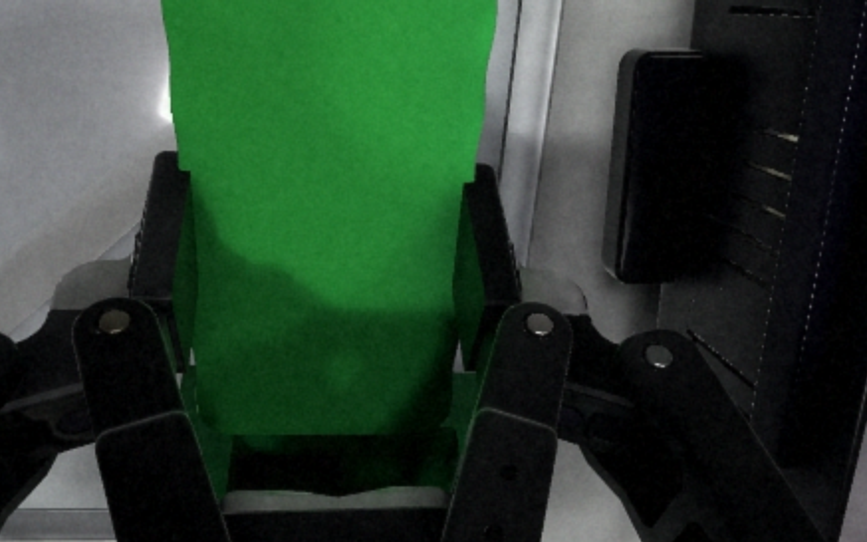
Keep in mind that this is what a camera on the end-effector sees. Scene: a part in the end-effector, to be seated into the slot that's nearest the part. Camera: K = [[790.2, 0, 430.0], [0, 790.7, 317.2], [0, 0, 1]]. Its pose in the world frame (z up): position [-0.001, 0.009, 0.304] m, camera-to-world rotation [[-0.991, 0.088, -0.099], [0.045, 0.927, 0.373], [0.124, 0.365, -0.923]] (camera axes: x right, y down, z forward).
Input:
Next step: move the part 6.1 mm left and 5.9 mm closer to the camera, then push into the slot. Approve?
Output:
No. That move goes the wrong way. Swing the part's tail end 3° right and 22° closer to the camera, pivoting on its leading end. Shift the part 6.1 mm right and 5.9 mm closer to the camera. Then guide it straight in.

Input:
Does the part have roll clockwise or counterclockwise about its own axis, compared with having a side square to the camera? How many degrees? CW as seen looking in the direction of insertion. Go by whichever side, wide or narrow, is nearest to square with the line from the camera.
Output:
Counterclockwise, 1°

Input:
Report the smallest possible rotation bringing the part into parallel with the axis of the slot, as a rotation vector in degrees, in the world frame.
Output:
[-22, 2, -1]

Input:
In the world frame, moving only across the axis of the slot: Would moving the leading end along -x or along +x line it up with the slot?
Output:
-x

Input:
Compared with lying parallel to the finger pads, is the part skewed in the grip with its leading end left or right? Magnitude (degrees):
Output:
0°

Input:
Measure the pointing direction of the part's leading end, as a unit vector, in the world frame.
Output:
[0.10, 0.98, -0.18]

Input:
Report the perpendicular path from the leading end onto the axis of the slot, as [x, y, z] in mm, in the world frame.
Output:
[-5.2, 4.1, 5.4]

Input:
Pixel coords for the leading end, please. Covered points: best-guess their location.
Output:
[326, 407]

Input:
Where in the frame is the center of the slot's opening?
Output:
[346, 465]

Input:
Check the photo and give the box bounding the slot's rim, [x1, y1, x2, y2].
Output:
[224, 423, 463, 508]

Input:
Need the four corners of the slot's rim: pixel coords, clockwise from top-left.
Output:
[233, 423], [456, 426], [463, 508], [224, 508]

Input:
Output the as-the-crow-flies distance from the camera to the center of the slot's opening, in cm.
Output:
20.2 cm

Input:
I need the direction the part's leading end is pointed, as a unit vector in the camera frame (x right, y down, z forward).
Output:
[-0.08, 0.85, 0.52]

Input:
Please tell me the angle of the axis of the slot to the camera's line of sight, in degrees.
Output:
26°

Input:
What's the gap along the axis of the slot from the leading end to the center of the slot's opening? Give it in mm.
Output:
17.3 mm

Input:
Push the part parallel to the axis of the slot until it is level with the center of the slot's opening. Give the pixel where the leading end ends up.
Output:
[324, 442]

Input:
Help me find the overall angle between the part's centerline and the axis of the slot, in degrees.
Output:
22°

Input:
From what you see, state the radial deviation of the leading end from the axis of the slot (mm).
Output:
8.5 mm
